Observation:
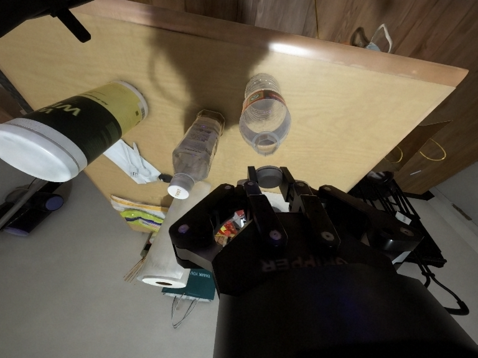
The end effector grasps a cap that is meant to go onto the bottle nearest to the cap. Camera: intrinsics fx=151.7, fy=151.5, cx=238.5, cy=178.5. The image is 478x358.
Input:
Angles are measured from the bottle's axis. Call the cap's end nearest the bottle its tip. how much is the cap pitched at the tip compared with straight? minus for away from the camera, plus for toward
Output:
+9°

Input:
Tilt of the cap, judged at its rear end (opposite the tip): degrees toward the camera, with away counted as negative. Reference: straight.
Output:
-9°

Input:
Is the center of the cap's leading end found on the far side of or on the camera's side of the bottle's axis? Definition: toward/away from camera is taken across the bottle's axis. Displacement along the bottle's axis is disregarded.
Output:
far side
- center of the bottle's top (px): [266, 148]
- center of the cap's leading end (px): [267, 173]
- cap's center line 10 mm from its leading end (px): [268, 181]
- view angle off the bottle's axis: 34°
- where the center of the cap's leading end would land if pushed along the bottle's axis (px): [266, 159]
